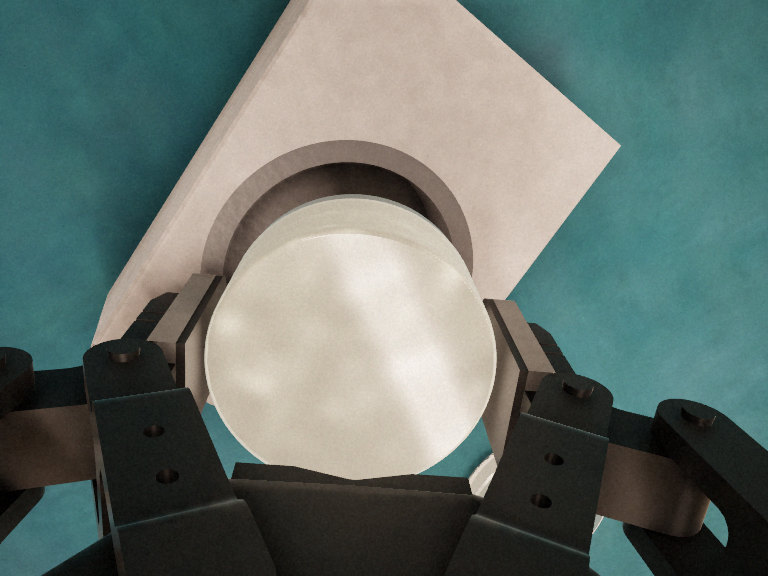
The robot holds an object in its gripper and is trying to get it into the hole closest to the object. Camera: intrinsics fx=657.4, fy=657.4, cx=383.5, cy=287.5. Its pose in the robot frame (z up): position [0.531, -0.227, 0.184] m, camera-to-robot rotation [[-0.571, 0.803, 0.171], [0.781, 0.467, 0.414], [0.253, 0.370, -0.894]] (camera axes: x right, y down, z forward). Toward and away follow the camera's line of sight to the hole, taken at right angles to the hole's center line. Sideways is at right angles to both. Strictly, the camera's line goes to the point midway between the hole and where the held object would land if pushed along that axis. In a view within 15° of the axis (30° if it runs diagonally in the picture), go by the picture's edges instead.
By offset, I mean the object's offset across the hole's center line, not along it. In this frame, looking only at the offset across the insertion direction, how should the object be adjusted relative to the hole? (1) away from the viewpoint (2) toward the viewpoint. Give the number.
2
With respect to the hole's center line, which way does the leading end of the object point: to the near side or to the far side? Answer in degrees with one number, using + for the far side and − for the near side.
7
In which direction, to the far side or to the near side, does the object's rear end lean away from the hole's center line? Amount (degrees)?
near side, 7°
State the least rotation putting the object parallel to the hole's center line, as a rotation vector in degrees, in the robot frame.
[-11, -6, 0]
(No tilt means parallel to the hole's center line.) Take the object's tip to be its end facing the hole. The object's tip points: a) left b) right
b
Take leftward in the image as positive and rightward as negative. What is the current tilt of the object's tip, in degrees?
-11°
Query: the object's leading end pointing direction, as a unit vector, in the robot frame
[-0.11, 0.20, -0.97]
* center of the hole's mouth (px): (343, 279)
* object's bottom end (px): (353, 309)
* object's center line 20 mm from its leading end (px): (352, 346)
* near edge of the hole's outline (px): (288, 176)
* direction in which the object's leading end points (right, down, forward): [-0.03, -0.36, 0.93]
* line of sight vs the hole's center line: 24°
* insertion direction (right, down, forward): [-0.25, -0.37, 0.89]
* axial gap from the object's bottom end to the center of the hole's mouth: 7.6 mm
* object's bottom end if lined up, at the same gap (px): (350, 291)
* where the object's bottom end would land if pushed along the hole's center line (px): (347, 297)
